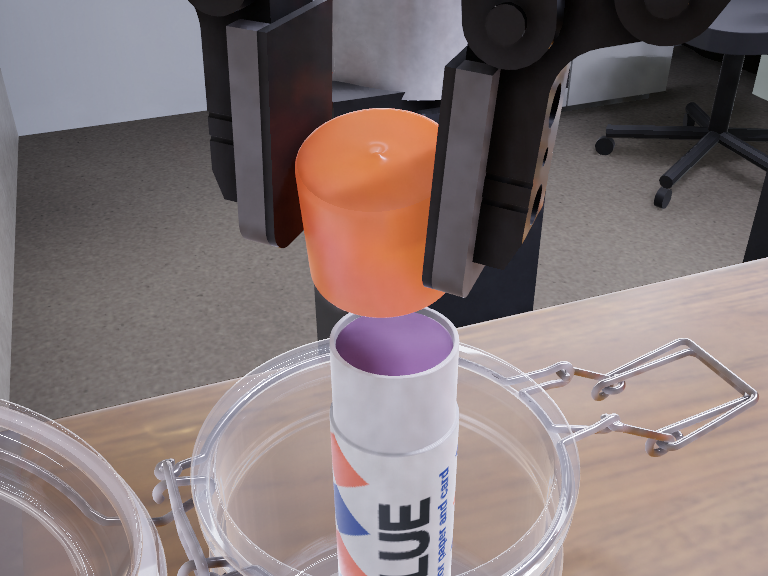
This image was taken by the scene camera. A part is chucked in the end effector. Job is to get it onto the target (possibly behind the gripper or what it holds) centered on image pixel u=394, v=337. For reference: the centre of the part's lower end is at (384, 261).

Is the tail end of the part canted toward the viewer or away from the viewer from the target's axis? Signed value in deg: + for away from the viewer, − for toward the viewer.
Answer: -15
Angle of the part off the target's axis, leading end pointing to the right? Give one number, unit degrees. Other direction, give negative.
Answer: 2
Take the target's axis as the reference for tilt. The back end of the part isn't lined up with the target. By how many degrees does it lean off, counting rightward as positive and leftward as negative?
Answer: -2°
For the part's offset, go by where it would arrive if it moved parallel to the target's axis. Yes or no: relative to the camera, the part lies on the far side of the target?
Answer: Yes
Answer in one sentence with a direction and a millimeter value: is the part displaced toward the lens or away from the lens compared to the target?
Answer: It is displaced 1.0 mm away from the lens.
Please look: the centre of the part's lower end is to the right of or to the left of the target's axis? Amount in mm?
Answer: 1.8 mm left
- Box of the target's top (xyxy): [330, 301, 459, 378]
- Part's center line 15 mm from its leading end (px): (379, 200)
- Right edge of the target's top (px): (459, 337)
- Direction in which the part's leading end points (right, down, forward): [0.05, 0.66, 0.75]
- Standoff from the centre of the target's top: 16.6 mm
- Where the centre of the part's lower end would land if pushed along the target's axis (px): (384, 334)
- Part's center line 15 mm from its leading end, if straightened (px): (383, 186)
